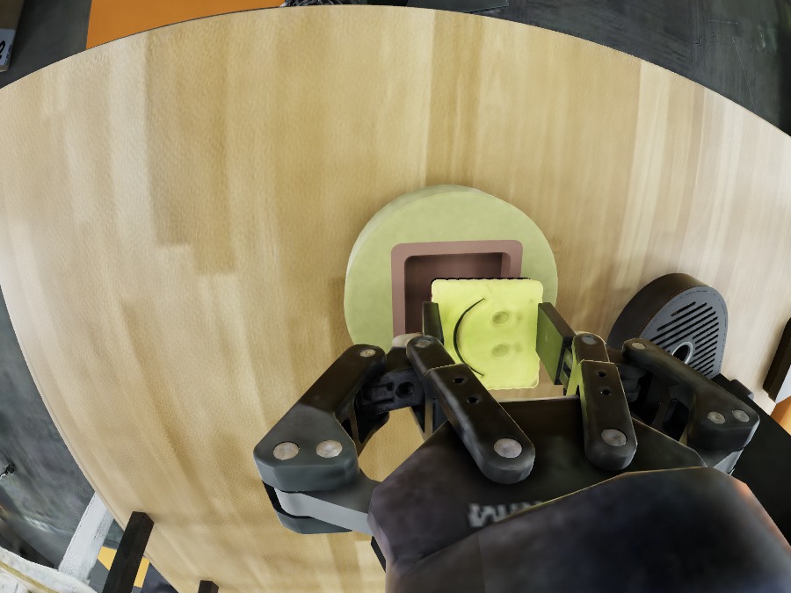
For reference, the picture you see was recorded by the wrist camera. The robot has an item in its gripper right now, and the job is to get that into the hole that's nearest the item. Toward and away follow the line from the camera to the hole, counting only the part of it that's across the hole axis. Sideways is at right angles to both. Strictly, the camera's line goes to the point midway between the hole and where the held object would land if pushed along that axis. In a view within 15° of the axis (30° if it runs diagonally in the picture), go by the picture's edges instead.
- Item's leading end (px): (481, 328)
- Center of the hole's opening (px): (457, 304)
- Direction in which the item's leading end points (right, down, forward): [0.00, -0.12, 0.99]
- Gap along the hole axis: 12 mm
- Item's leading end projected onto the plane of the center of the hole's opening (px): (474, 318)
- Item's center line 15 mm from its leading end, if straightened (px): (490, 343)
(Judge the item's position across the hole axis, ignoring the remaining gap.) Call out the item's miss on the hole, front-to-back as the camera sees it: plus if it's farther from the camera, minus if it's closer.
+12 mm
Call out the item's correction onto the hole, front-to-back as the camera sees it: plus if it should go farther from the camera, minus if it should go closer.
-12 mm
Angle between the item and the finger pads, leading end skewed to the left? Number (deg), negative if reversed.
-0.1
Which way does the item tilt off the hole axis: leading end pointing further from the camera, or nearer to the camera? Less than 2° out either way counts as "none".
Further
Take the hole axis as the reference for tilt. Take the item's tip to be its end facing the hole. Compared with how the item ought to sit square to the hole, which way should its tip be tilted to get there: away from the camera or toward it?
Toward it
